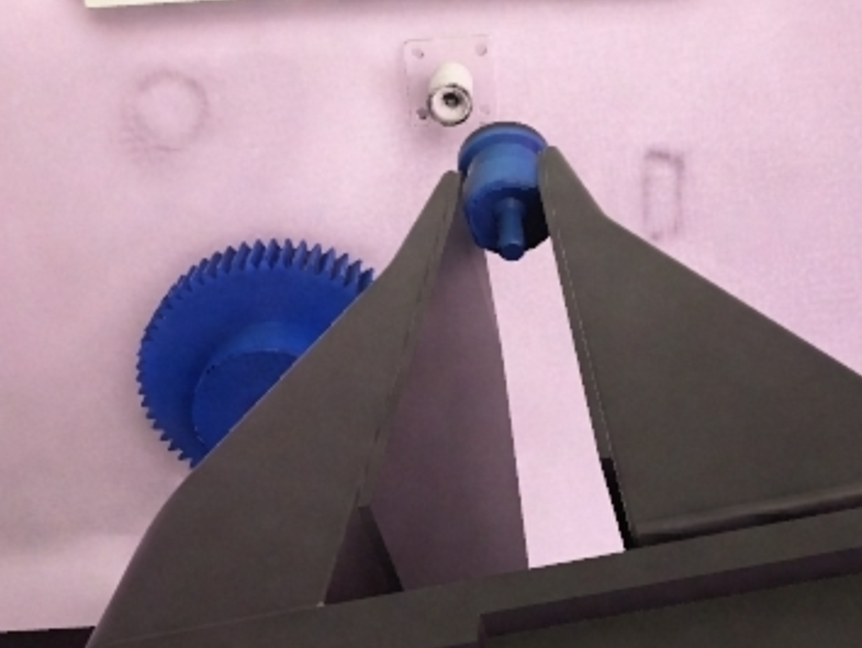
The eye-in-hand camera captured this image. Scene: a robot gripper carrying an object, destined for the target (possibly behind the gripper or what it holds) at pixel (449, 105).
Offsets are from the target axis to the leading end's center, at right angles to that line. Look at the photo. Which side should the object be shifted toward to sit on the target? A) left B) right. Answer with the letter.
A
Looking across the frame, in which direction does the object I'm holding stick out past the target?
To the right.
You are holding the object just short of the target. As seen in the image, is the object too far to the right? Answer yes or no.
Yes
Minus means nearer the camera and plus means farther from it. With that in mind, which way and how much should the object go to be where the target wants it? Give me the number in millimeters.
+1.0 mm
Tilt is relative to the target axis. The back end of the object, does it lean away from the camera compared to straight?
Yes
